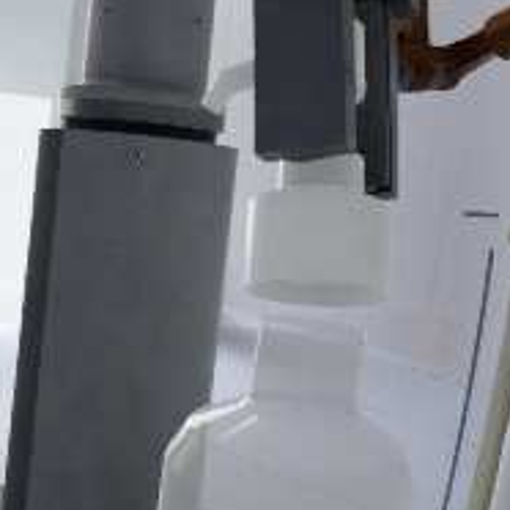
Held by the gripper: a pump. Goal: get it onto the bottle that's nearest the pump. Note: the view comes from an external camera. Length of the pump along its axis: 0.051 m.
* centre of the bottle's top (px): [302, 402]
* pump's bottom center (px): [317, 296]
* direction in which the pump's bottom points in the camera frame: [-0.06, 0.99, -0.13]
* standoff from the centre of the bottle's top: 18.6 mm
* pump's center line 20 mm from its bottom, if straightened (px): [332, 179]
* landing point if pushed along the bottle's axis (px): [301, 401]
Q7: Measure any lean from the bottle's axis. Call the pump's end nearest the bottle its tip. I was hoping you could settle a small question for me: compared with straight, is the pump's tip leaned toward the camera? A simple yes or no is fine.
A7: Yes
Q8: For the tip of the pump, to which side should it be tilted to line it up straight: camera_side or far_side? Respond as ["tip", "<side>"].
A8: ["tip", "far_side"]
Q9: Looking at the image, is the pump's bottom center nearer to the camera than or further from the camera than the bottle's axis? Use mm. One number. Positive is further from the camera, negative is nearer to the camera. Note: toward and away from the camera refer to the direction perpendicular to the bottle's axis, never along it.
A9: 0.6
